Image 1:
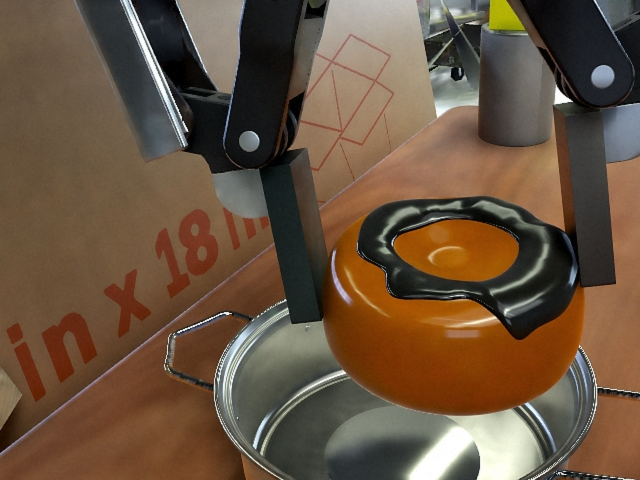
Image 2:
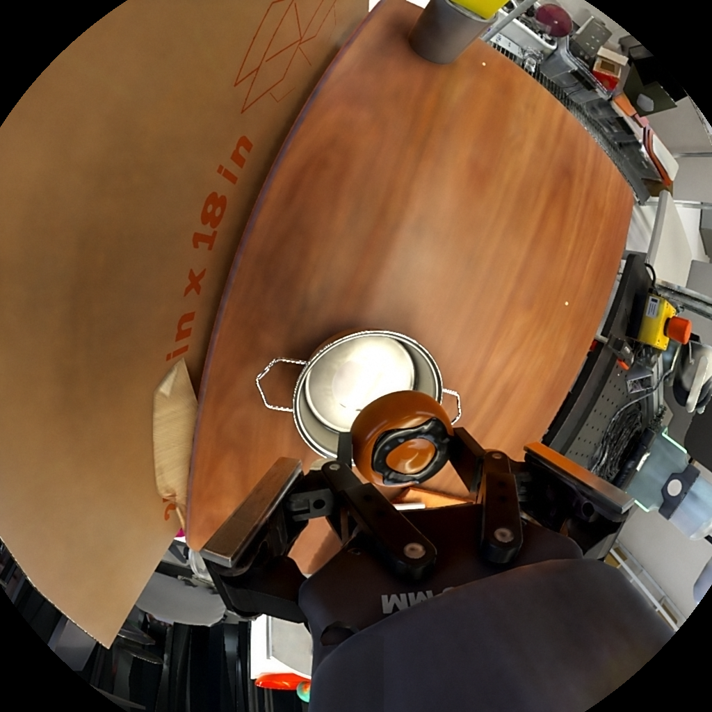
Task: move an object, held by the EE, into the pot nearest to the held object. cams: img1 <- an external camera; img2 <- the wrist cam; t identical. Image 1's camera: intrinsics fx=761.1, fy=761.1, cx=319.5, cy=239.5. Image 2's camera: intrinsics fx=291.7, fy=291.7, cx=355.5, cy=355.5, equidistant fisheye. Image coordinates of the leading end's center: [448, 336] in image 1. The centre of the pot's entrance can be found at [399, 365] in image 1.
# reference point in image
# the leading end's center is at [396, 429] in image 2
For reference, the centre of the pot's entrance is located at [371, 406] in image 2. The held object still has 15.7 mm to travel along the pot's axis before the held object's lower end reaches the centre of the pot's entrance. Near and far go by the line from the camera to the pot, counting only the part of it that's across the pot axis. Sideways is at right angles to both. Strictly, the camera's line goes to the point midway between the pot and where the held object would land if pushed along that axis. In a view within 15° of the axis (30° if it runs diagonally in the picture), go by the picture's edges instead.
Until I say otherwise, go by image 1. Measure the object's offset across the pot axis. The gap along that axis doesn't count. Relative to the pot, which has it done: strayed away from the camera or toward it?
toward
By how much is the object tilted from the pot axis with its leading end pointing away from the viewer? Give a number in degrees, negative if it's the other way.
4
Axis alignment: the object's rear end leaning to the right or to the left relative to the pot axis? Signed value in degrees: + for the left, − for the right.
-1
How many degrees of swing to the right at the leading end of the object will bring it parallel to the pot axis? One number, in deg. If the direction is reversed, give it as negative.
1
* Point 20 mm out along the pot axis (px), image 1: [399, 301]
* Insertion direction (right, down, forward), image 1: [0.06, 0.89, 0.45]
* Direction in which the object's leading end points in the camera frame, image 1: [0.06, 0.85, 0.52]
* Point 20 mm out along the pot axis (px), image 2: [378, 423]
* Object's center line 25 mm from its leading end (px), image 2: [409, 456]
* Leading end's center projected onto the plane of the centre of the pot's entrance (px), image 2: [389, 416]
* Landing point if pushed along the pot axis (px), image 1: [447, 387]
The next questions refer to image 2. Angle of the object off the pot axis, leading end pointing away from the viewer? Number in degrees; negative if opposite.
-4
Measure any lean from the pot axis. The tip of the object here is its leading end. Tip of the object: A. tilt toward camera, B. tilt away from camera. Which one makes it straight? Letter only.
B
